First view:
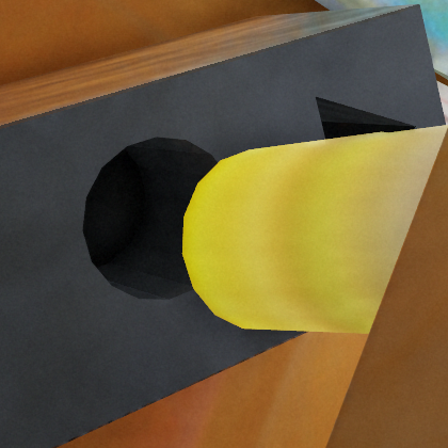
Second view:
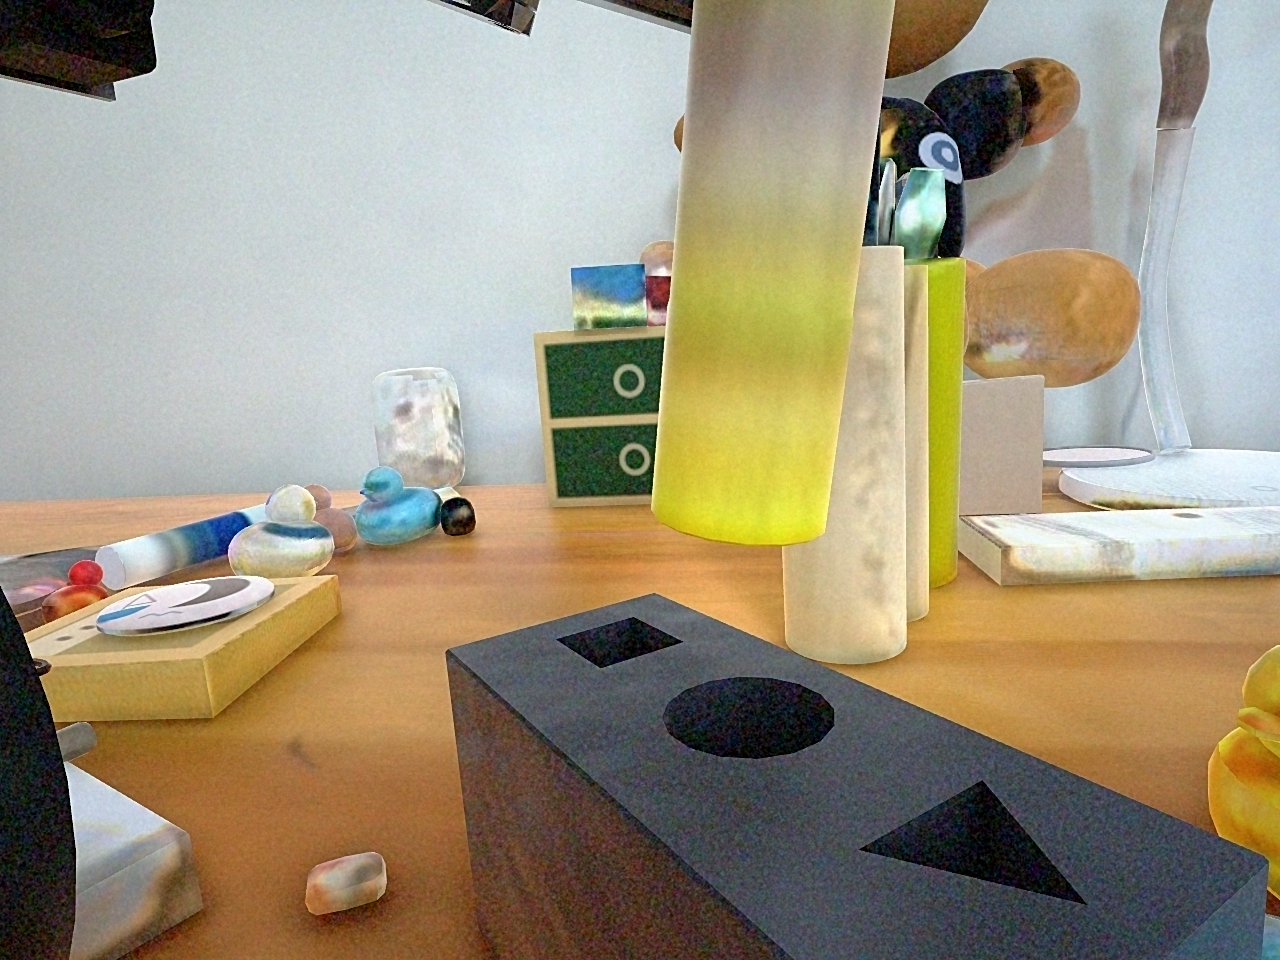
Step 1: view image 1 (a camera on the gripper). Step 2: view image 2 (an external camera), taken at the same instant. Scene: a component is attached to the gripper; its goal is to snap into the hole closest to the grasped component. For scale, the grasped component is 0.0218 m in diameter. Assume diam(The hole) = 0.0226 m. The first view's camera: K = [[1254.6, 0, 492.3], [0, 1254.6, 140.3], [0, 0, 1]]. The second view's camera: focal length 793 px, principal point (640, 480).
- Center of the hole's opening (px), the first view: (162, 218)
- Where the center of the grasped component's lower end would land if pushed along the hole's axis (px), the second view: (746, 714)
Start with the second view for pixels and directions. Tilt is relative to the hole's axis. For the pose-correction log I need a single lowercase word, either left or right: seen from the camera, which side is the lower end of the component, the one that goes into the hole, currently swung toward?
left
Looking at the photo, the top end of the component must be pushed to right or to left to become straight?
left
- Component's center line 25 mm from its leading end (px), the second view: (758, 320)
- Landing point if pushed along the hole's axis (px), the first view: (164, 220)
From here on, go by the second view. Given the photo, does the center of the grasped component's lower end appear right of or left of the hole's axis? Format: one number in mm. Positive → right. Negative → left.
-0.1
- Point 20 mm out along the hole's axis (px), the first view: (230, 232)
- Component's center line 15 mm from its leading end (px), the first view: (333, 235)
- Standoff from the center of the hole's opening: 26.9 mm
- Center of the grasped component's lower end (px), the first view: (258, 239)
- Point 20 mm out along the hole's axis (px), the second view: (740, 570)
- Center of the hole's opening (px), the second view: (747, 713)
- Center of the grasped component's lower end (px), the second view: (737, 519)
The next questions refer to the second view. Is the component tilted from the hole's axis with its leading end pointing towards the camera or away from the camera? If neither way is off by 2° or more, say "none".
Away
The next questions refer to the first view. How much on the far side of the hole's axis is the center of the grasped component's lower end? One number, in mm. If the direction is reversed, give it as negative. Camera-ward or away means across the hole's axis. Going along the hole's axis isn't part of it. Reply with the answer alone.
0.3
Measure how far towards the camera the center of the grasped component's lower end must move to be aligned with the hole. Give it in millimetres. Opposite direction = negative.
0.3
